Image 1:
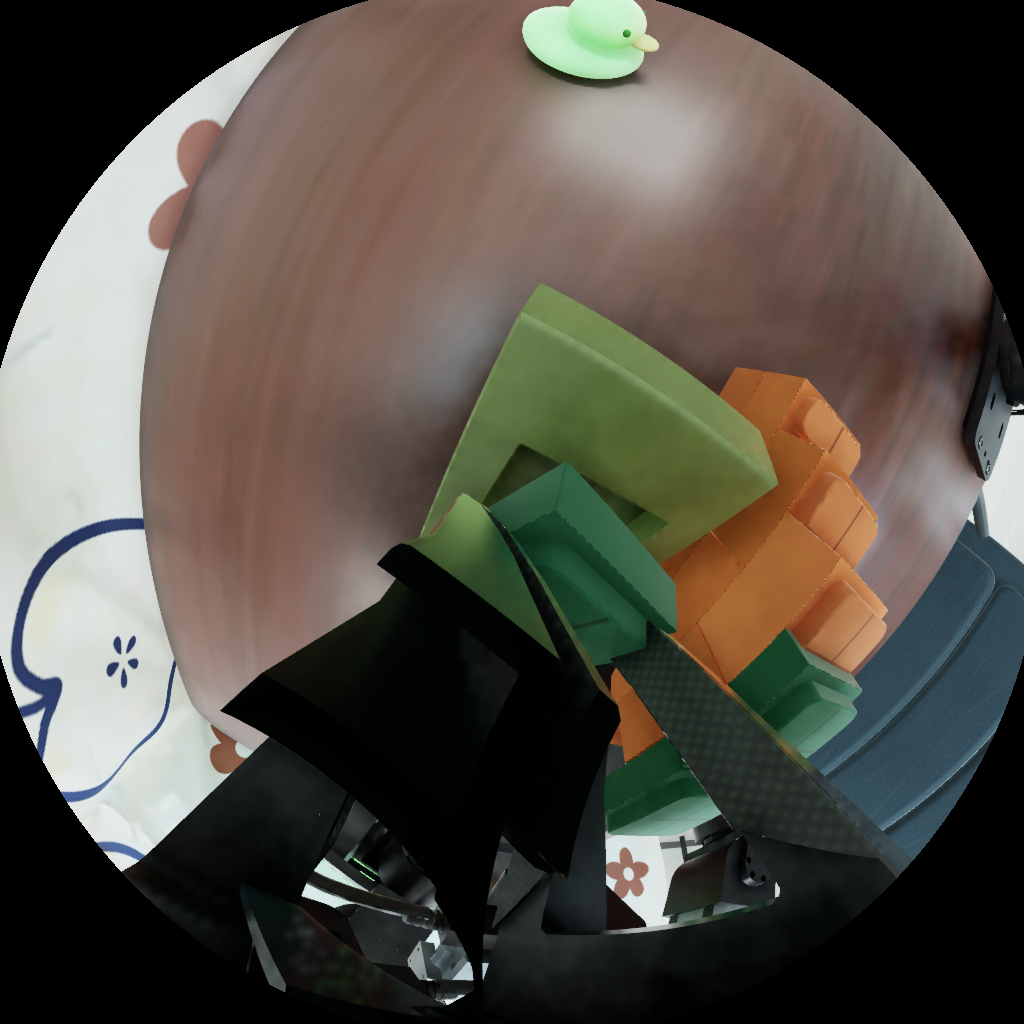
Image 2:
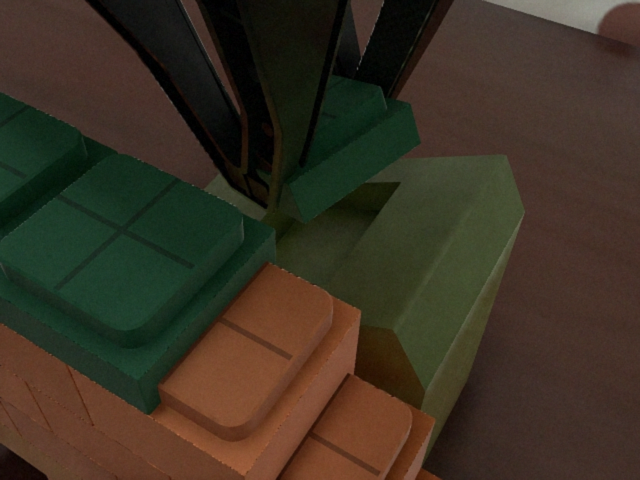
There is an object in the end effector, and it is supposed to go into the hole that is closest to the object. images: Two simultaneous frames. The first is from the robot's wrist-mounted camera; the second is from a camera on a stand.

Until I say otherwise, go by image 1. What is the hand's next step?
Swing the object's tail end 6 deg away from the viewer, pivoting on its leading end. Roll it 20 deg anticlockwise, as seen from its tail end. Move the object 10.9 mm away from the viewer. Then guide it straight in.
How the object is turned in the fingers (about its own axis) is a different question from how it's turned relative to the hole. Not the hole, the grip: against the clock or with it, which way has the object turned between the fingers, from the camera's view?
with
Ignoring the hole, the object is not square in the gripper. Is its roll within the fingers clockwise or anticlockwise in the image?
Clockwise
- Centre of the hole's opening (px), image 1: (557, 528)
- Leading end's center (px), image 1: (553, 563)
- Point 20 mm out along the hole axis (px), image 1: (539, 610)
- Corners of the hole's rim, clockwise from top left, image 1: (519, 442), (669, 523), (581, 583), (463, 531)
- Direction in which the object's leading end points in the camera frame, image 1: [0.25, -0.69, 0.68]
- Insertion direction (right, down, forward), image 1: [0.24, -0.76, 0.60]
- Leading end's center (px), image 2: (321, 163)
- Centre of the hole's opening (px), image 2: (307, 228)
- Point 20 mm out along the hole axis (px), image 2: (269, 158)
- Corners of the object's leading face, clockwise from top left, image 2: (228, 183), (334, 115), (421, 143), (304, 224)
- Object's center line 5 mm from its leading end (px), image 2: (313, 144)
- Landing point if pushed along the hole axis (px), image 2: (349, 219)
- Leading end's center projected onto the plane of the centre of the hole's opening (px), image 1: (567, 496)
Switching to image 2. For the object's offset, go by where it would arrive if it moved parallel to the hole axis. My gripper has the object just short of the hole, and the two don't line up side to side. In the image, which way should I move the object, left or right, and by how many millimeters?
Left, 9.5 mm
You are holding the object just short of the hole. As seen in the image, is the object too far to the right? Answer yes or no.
Yes
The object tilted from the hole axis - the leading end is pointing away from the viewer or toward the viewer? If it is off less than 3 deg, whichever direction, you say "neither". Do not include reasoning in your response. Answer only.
neither
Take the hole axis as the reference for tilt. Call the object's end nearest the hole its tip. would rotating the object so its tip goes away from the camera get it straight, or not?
no
